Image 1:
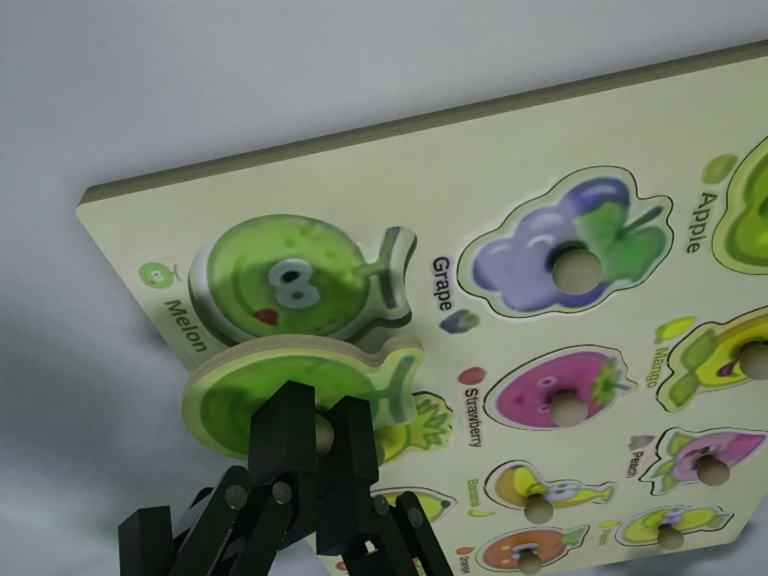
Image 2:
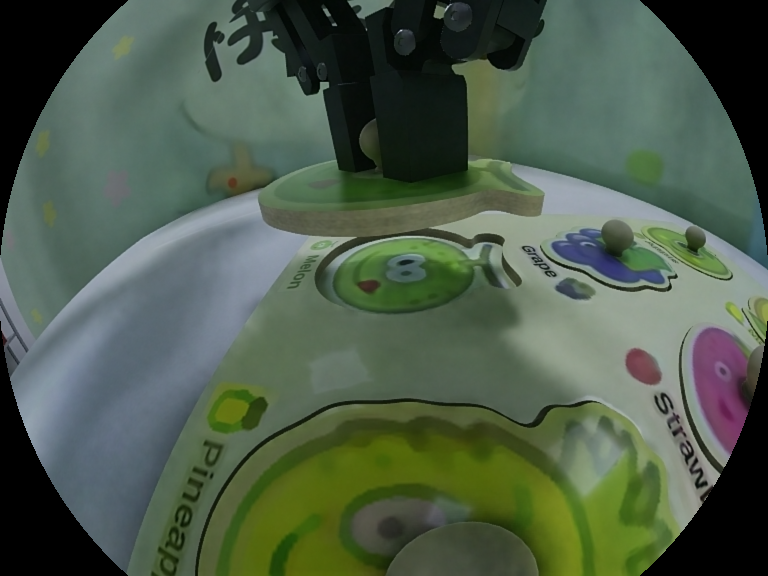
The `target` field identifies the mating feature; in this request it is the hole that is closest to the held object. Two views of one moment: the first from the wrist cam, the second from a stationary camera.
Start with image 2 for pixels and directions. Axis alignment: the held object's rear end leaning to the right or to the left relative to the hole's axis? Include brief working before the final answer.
Leading end at [405, 184]
10 mm back along its center line: [403, 141]
If it were straight, that would be at [401, 141]
The difference has a component of 2.3 px to the right
At about 4.59 px/mm, that's 2.3 / 4.59 = 0.5 mm
Its rear end leans asin(0.5 / 10) = 3° that way, so its leading end points to the left
Answer: right
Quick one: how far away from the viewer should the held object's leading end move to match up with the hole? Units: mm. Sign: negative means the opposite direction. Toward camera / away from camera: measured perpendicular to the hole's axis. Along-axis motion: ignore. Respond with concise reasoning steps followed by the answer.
Image 2: leading end at [405, 184], hole at [421, 255]
Image 1: leading end at [313, 393], hole at [312, 292]
Let g be the gap along the axis, d the offset away from image 2's camera, and s the offset to the right in image 2
s ≈ -2.8 mm
In image 2 it looks 16.6 mm out along the axis: 0.91 g + 0.42 d + 0.01 s = 16.6
In image 1 it looks 25.6 mm out along the axis: 0.69 g - 0.7 d - 0.15 s = 25.6
Solving: g = 24.0 mm, d = -12.3 mm
Answer: 12.3
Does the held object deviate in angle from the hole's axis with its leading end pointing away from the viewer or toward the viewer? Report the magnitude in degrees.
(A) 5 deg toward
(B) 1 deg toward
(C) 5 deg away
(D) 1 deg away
C
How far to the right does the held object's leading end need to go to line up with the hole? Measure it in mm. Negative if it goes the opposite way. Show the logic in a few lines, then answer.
Leading end at [405, 184], hole at [421, 255]
Gap along the axis ≈ 24.0 mm
Pushed straight in, it lands at [412, 275]
Its miss has a component of 9.8 px to the left
Scale that way ≈ 3.53 px/mm
Offset = 9.8 / 3.53 = 2.8 mm
Answer: 2.8
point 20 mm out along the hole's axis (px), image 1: [313, 349]
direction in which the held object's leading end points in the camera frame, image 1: [-0.17, -0.73, 0.66]
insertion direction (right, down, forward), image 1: [-0.11, -0.69, 0.72]
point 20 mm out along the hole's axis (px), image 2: [417, 190]
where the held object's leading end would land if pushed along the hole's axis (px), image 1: [312, 323]
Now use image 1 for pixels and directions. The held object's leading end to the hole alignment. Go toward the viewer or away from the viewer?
toward
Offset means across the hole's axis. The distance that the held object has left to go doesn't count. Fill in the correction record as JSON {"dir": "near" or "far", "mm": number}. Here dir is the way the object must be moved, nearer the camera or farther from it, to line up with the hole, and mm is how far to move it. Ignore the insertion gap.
{"dir": "near", "mm": 12.4}
